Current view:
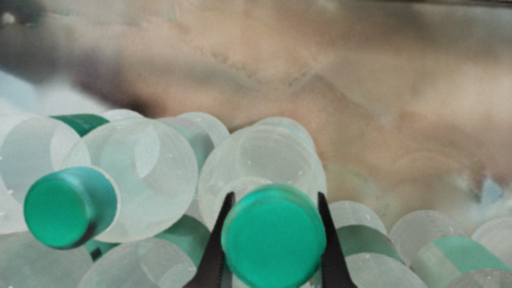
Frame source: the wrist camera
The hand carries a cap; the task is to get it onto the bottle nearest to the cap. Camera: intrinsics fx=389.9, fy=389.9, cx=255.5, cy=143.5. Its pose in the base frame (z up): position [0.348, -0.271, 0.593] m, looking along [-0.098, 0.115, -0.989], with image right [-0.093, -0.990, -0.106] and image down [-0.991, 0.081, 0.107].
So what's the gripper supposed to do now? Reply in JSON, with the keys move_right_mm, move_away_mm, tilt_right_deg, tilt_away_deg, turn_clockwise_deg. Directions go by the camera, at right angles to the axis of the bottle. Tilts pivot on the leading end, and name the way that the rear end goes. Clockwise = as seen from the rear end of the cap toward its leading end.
{"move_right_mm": -10.0, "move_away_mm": 7.0, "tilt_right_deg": 2, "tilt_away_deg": 6, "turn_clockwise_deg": 0}
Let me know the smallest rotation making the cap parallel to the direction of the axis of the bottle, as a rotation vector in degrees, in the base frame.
[-1, -7, 0]
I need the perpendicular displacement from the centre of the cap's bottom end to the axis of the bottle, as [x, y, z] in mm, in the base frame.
[-2.9, 11.9, 0.0]
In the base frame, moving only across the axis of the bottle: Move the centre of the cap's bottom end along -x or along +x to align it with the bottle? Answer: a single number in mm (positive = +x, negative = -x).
-2.9
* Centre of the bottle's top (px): (246, 227)
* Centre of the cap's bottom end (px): (275, 229)
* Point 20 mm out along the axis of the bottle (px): (238, 248)
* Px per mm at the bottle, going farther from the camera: 2.6
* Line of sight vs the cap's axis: 12.4°
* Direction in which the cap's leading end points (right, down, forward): [0.11, 0.01, 0.99]
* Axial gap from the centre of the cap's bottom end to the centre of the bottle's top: 12.9 mm
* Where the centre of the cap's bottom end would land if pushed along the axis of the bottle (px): (277, 218)
